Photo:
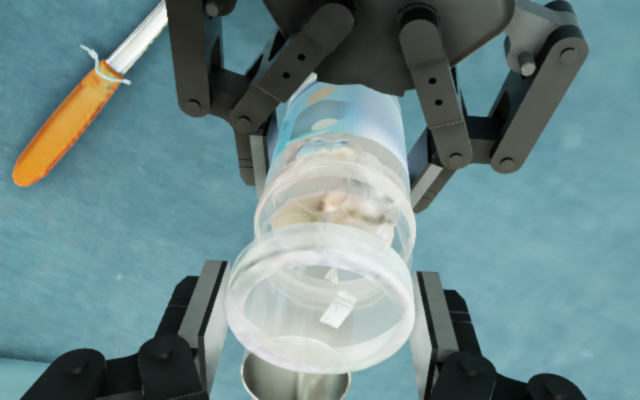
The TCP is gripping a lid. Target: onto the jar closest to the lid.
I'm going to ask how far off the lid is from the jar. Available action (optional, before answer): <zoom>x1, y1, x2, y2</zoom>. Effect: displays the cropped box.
<zoom>160, 130, 430, 400</zoom>
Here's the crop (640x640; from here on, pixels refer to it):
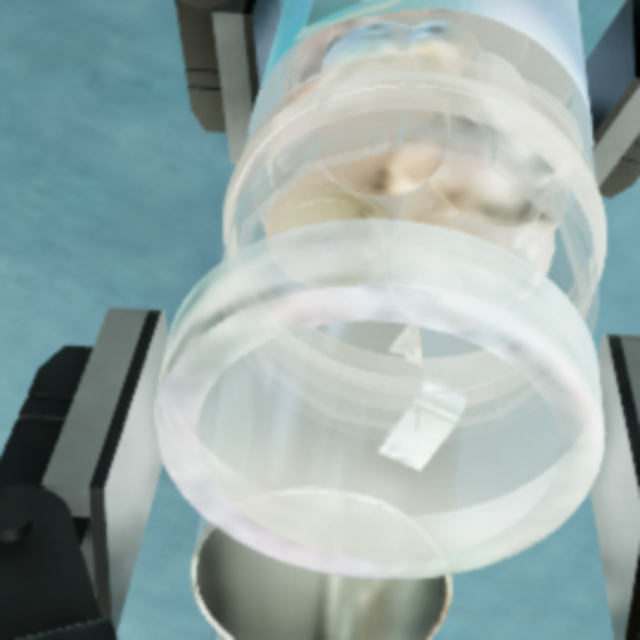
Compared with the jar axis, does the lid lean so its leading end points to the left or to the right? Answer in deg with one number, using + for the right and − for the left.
-1
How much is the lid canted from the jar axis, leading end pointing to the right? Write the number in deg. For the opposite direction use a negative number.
-1
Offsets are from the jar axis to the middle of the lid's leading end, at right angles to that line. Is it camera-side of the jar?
No.
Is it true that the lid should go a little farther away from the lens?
No
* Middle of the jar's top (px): (403, 298)
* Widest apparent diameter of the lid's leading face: 433 px
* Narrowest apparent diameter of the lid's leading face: 295 px
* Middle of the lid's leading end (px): (381, 381)
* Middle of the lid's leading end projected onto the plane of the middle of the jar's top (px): (387, 314)
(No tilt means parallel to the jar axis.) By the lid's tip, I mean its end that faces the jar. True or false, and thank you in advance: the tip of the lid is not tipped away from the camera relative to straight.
True
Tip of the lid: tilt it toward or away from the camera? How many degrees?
Away, 8°
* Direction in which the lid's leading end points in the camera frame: [0.05, -0.63, 0.78]
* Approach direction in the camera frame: [0.06, -0.51, 0.86]
